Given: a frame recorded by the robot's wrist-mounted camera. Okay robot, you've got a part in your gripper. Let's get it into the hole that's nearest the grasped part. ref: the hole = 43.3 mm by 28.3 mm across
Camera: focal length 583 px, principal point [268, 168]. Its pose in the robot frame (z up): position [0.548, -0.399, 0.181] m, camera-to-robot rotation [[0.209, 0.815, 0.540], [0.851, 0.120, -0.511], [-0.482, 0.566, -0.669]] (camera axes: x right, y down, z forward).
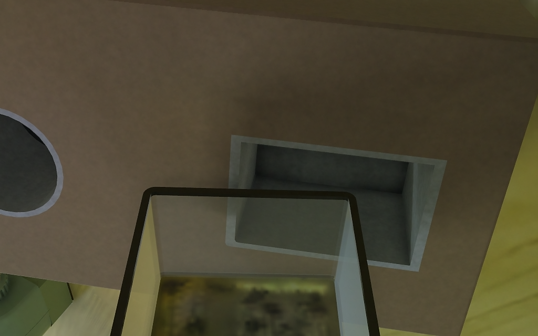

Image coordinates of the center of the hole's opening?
[328, 206]
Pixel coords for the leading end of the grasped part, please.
[247, 234]
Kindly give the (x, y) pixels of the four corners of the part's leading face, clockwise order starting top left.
[144, 184], [352, 189], [336, 277], [156, 273]
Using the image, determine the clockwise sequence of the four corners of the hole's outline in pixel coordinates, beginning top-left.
[239, 141], [434, 165], [410, 265], [234, 242]
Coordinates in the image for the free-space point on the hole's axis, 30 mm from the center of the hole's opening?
[320, 294]
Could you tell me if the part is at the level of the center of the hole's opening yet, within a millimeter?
no
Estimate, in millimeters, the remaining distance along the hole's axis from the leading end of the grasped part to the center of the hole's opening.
13.8 mm
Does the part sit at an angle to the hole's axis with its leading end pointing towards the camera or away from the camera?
towards
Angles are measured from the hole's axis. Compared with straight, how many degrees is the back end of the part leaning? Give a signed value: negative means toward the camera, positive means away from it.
+9°
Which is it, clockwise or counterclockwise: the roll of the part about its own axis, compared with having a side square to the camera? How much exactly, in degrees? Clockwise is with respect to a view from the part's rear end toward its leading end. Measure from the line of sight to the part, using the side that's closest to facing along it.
0 degrees
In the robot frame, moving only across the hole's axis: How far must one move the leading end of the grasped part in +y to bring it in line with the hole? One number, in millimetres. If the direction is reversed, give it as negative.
+15.1
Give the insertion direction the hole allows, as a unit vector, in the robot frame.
[0.08, -0.38, -0.92]
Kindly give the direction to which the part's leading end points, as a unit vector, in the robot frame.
[-0.12, -0.47, -0.87]
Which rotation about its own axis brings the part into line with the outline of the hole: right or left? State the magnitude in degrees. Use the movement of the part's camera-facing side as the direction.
1 degree right
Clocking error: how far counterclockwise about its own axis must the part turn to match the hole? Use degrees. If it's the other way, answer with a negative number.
-1
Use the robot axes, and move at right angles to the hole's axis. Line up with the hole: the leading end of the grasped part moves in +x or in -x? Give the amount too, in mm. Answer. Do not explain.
3.7 mm +x
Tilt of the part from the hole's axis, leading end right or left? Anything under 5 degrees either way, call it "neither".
left
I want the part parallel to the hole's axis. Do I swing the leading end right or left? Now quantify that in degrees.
9 degrees right
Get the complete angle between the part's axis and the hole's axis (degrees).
13
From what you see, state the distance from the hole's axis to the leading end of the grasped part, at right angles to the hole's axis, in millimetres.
16.6
